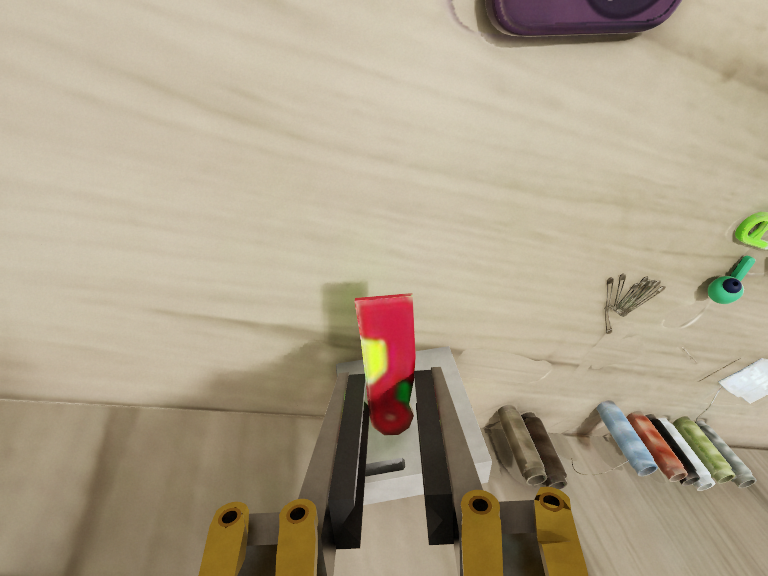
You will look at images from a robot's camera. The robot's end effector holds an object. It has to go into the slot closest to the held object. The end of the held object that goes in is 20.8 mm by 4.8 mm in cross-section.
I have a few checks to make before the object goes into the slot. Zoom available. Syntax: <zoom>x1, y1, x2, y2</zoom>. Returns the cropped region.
<zoom>240, 300, 510, 570</zoom>
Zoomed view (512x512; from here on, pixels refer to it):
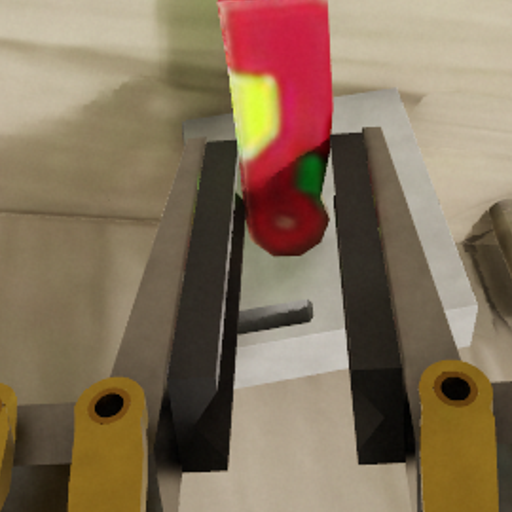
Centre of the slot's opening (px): (271, 317)
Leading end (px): (290, 253)
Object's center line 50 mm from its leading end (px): (277, 80)
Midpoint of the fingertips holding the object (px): (287, 176)
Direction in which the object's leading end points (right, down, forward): [0.07, 0.91, 0.41]
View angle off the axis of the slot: 28 deg
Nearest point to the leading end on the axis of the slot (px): (265, 266)
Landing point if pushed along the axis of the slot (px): (294, 303)
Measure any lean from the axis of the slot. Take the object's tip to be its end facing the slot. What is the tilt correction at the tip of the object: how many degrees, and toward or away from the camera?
15° away from the camera
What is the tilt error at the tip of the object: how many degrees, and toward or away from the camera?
15° toward the camera
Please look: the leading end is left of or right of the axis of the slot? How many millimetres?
Right, 6.4 mm
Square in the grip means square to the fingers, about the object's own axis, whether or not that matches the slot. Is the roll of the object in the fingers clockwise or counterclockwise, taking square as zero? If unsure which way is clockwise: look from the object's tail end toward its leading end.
Counterclockwise
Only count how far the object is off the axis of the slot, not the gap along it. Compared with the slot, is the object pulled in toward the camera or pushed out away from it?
Pushed out
